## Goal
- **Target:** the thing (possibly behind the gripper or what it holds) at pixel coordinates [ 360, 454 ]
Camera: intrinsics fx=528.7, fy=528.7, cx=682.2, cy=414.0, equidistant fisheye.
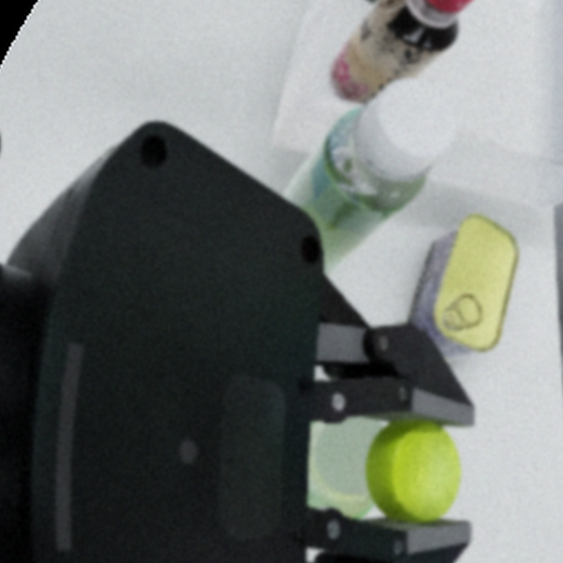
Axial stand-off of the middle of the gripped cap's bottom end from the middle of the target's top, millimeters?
15 mm
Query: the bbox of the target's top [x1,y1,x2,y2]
[323, 413, 394, 495]
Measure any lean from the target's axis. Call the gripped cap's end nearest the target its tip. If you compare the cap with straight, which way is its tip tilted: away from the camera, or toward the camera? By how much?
Toward the camera, 15 degrees
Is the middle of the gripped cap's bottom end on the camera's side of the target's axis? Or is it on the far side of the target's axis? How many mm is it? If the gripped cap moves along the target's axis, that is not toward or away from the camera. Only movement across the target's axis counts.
8 mm to the far side
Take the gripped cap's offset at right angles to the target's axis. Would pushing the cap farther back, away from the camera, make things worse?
Yes
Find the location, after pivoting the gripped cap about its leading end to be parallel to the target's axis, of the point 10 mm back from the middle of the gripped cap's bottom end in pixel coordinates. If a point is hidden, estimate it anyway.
(418, 470)
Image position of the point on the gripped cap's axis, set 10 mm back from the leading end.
(425, 471)
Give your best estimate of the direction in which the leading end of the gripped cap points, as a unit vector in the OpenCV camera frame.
[-0.95, 0.05, 0.32]
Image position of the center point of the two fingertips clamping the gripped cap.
(436, 472)
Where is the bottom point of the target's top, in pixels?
(363, 495)
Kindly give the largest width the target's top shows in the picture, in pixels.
83
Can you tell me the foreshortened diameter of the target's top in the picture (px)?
71
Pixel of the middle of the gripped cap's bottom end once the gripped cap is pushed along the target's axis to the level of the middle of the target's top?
(384, 471)
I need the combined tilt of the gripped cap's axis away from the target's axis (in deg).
15
